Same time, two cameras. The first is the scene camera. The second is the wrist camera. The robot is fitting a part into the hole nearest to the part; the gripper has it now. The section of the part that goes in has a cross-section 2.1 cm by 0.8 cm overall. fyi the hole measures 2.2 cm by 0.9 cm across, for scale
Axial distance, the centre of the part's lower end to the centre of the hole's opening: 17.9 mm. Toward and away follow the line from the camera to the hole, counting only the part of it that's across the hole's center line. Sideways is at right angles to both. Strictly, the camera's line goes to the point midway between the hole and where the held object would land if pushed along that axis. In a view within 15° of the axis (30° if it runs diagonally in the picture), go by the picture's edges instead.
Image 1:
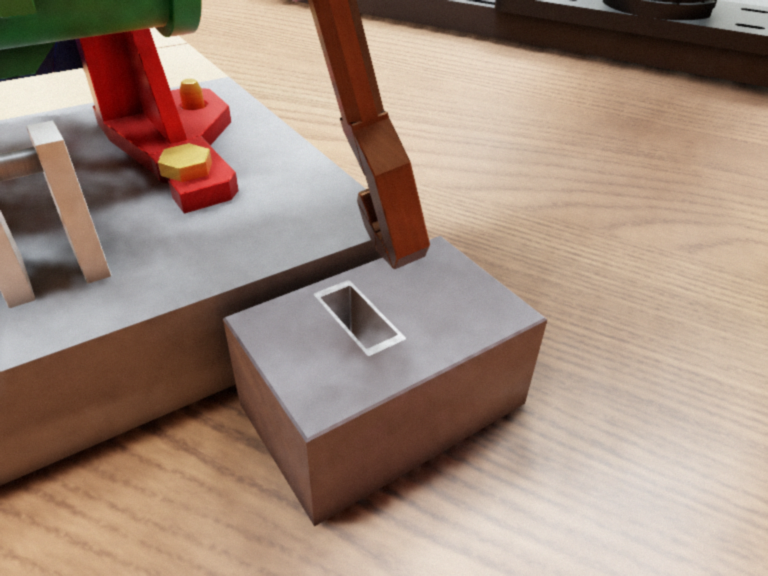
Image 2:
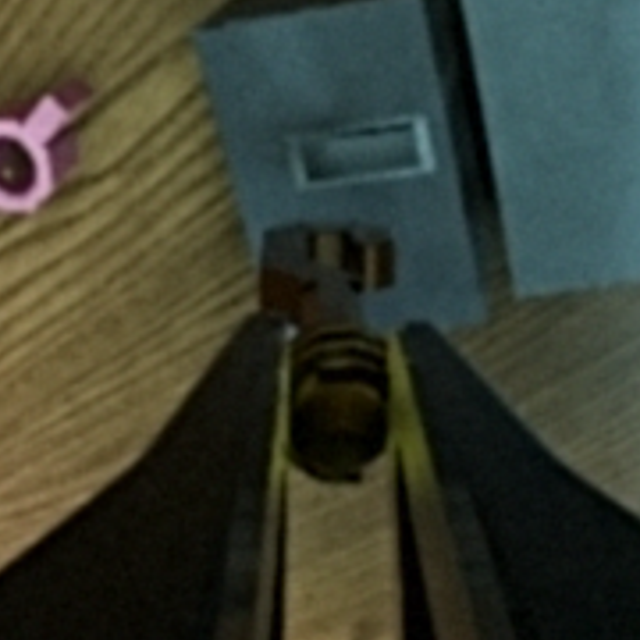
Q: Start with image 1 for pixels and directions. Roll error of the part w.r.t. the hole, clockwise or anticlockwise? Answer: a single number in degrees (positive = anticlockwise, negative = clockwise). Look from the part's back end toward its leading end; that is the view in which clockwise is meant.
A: -11

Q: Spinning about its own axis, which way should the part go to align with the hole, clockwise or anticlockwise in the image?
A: It should go anticlockwise.

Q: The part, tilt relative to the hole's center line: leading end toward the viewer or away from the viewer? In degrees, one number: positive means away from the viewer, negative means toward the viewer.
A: -7

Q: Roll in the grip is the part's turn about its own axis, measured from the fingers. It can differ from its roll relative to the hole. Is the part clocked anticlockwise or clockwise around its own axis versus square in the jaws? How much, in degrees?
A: 0°

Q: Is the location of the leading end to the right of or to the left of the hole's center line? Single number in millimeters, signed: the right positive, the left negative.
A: 10

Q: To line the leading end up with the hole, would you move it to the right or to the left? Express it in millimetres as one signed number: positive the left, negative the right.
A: 10

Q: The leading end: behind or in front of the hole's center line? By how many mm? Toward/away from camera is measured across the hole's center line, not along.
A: behind, 1 mm

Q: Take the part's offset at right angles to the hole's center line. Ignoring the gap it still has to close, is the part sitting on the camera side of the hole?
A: No
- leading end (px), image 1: (400, 254)
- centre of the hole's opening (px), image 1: (357, 315)
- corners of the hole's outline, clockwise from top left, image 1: (320, 297), (350, 285), (398, 334), (366, 349)
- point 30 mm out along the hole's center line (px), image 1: (357, 211)
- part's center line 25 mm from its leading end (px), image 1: (373, 151)
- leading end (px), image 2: (327, 243)
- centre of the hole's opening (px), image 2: (359, 153)
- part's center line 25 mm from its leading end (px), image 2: (330, 290)
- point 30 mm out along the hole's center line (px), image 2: (326, 225)
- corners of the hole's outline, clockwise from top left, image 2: (296, 139), (413, 121), (422, 167), (307, 183)
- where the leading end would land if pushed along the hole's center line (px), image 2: (346, 200)
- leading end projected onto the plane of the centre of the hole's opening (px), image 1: (397, 312)

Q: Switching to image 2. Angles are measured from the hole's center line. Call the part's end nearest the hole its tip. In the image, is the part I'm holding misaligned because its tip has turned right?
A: No

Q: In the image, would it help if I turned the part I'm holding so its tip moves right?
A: Yes
